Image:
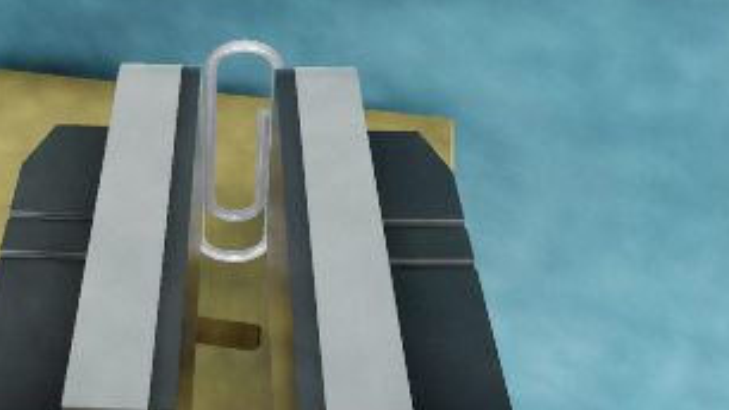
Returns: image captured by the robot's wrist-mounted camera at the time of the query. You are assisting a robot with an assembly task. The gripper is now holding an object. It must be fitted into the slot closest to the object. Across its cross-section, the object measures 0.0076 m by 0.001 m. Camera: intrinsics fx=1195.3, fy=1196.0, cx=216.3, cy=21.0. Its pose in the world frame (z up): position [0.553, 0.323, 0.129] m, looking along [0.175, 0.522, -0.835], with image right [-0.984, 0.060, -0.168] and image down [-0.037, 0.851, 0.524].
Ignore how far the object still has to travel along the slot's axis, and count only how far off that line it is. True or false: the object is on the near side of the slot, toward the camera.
True
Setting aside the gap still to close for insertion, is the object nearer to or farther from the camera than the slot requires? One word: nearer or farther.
nearer
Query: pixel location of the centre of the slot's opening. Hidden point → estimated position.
(212, 331)
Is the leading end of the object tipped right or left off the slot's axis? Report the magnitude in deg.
0°
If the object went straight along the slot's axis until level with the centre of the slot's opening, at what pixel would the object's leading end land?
(230, 344)
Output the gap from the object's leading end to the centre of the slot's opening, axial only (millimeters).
11.7 mm
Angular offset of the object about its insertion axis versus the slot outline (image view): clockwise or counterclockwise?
counterclockwise
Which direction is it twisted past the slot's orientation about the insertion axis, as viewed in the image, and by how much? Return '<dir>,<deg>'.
counterclockwise,9
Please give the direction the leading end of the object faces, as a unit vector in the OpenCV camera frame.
[-0.01, 0.74, 0.67]
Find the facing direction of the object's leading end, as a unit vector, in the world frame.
[0.10, 0.98, -0.17]
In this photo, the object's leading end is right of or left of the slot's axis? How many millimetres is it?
Right, 1.9 mm
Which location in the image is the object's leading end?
(233, 259)
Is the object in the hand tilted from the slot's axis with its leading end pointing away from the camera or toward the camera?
Away
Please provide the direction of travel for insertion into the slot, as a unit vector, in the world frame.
[0.08, 1.00, 0.00]
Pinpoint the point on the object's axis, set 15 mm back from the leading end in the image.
(236, 156)
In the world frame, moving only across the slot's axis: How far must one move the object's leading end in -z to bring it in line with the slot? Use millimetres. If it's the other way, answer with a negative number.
1.3
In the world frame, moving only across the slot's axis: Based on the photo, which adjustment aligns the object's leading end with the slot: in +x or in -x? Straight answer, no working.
+x
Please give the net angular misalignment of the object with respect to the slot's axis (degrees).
10°
